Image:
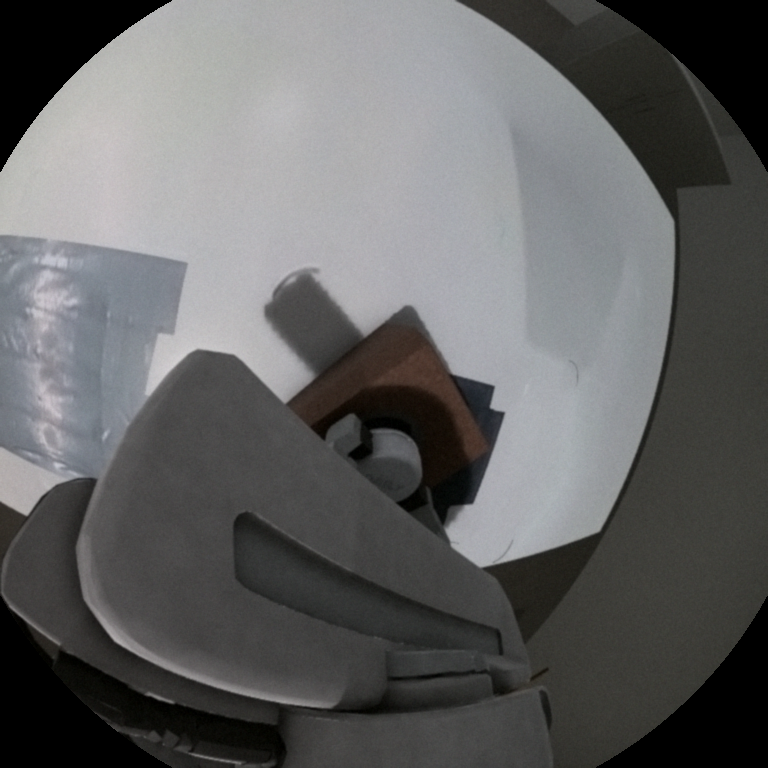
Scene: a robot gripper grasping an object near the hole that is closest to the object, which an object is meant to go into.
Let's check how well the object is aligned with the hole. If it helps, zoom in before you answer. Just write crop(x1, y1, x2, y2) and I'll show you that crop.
crop(290, 390, 430, 530)
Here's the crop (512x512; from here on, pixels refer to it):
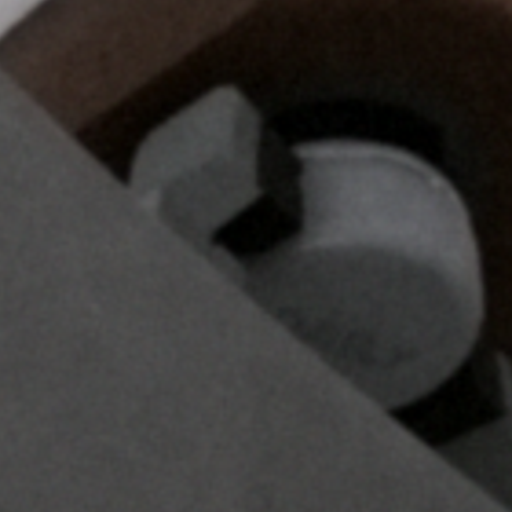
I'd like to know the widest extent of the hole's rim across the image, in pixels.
290 px
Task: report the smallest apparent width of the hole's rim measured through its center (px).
207 px
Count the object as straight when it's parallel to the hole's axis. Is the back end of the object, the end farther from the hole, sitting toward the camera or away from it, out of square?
Toward the camera
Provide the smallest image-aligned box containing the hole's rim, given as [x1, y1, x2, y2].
[181, 98, 463, 316]
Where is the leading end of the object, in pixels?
[335, 247]
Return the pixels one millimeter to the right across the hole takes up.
6.4
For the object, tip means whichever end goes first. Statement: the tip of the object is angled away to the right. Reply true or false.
true
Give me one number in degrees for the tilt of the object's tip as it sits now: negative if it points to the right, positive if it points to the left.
-8.3°
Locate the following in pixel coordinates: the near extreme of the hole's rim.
[288, 109]
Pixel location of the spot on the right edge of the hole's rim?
[462, 167]
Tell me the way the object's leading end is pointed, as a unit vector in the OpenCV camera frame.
[-0.08, -0.45, 0.89]
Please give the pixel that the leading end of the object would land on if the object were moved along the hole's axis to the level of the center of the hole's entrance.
[321, 207]
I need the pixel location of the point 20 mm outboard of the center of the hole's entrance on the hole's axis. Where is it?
[358, 307]
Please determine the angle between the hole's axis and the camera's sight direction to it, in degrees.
44.4°
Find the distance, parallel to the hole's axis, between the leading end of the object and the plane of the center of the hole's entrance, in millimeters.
9.3 mm
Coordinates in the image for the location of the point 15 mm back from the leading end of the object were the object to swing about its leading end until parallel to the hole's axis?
[361, 319]
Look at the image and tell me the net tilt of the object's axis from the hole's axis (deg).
10.2°
